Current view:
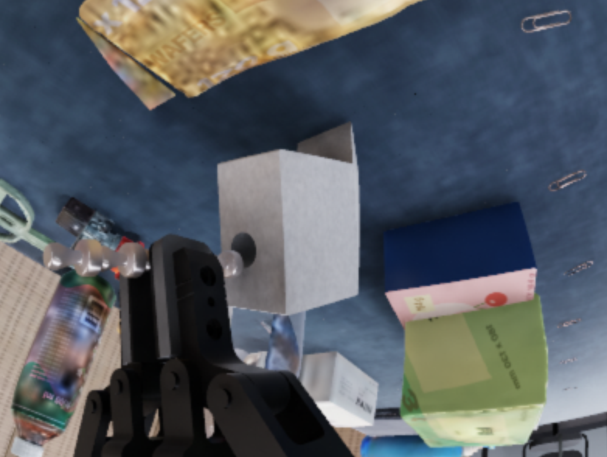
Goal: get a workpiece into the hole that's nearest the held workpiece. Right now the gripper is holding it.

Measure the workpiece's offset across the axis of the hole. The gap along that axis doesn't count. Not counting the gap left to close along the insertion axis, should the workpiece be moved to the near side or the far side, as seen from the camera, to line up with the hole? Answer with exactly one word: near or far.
near
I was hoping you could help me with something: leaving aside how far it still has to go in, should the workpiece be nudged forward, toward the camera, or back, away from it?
forward
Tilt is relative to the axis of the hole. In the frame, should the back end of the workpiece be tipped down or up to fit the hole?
down
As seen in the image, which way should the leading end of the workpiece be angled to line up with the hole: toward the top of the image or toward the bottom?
top
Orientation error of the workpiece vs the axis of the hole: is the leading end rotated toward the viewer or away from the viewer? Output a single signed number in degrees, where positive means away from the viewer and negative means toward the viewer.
7
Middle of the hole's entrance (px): (243, 250)
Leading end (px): (233, 264)
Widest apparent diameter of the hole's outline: 36 px
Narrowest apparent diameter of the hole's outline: 25 px
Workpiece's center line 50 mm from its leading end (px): (130, 259)
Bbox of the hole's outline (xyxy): [230, 232, 256, 268]
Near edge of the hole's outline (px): (256, 248)
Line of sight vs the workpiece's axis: 40°
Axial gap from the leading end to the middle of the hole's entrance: 3 mm
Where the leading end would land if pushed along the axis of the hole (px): (237, 264)
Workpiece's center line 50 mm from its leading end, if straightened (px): (121, 277)
